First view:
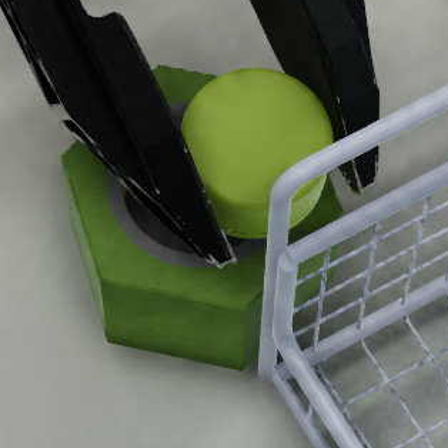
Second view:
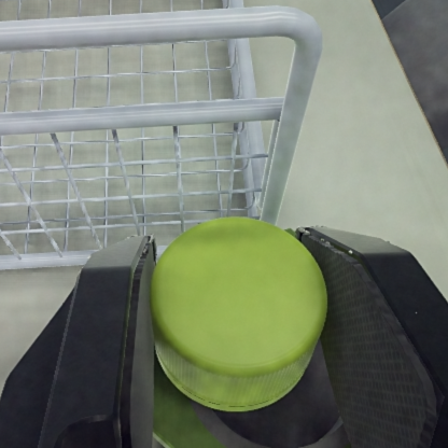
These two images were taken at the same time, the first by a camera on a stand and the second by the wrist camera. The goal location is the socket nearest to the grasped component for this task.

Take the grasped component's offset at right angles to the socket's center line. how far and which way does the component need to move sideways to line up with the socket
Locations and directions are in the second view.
8.9 mm right

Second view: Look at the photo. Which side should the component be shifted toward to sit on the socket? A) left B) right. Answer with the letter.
B

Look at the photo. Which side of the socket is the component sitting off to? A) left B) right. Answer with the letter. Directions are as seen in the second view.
A

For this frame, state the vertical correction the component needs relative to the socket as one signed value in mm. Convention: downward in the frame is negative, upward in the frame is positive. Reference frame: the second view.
-4.0 mm

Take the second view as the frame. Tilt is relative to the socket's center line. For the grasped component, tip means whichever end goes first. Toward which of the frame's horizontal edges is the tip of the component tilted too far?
Toward the bottom edge
